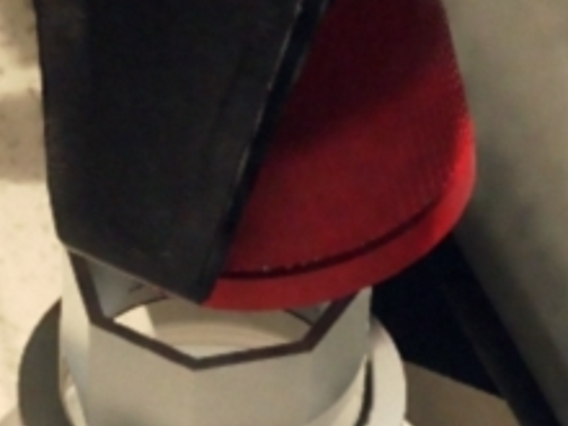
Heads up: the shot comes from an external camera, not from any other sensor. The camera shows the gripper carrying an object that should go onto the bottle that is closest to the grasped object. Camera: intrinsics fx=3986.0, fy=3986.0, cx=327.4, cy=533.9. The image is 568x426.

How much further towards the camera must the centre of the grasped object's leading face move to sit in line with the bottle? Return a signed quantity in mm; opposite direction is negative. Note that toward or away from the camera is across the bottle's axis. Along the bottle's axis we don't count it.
+1.1
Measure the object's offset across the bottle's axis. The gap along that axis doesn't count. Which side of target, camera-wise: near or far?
Far.
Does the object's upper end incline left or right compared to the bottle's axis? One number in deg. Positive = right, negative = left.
-12
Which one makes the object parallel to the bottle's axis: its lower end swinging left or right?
left
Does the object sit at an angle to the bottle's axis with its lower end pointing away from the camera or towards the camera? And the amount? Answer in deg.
6° towards
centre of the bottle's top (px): [215, 256]
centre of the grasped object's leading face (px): [288, 187]
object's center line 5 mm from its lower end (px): [278, 139]
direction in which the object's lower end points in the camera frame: [0.16, 0.72, 0.68]
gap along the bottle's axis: 7.3 mm
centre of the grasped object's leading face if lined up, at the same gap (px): [217, 194]
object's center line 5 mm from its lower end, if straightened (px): [290, 143]
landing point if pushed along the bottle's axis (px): [285, 249]
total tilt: 13°
